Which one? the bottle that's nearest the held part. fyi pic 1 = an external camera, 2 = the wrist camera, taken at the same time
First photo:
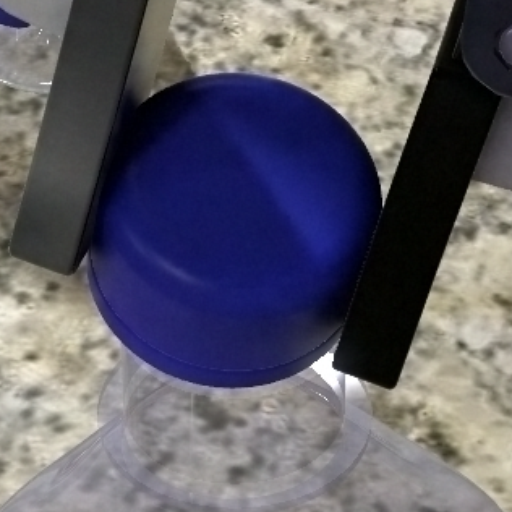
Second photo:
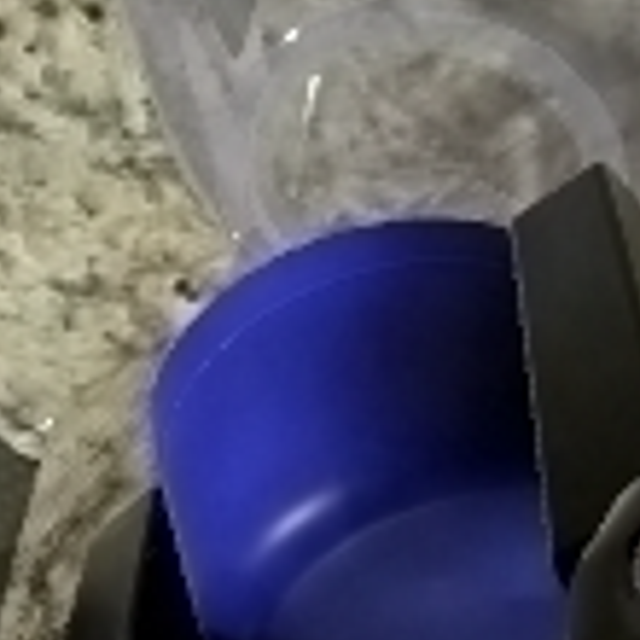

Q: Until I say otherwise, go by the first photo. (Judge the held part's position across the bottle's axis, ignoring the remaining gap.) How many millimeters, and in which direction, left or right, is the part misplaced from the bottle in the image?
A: 1.1 mm, left
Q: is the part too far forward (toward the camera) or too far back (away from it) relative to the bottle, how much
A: too far back, 1.1 mm
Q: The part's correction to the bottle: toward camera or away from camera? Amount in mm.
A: Toward camera, 1.1 mm.
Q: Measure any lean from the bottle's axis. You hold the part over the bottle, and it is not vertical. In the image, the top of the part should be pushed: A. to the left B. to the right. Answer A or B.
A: A
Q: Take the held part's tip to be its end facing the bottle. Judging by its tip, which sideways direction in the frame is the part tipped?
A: Left
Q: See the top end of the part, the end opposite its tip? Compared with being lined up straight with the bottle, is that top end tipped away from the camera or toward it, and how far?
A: Toward the camera, 17.8 degrees.
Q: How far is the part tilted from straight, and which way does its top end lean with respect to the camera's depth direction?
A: 17.8 degrees, top end toward the camera
